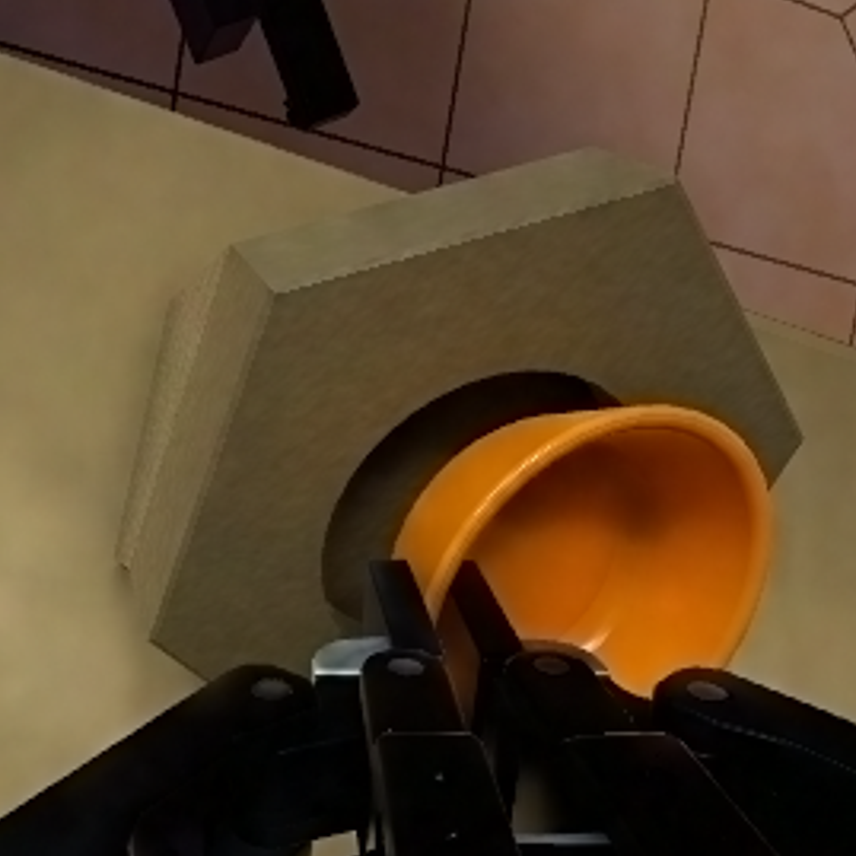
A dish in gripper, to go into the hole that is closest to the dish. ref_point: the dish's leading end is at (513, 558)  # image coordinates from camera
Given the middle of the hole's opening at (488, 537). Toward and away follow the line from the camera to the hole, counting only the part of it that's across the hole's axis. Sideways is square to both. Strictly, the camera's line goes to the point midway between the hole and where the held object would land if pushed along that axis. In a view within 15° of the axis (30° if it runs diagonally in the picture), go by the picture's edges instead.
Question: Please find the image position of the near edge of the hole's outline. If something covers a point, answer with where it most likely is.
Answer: (391, 429)
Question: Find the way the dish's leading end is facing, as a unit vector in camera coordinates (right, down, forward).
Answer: [-0.35, -0.41, 0.84]
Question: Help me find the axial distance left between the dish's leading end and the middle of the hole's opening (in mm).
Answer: 6.2
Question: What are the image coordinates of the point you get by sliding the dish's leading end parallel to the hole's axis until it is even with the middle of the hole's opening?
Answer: (499, 542)
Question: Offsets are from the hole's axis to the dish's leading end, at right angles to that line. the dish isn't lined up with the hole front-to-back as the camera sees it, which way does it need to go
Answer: forward, toward the camera
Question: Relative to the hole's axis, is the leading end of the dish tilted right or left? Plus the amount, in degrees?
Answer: 10° left
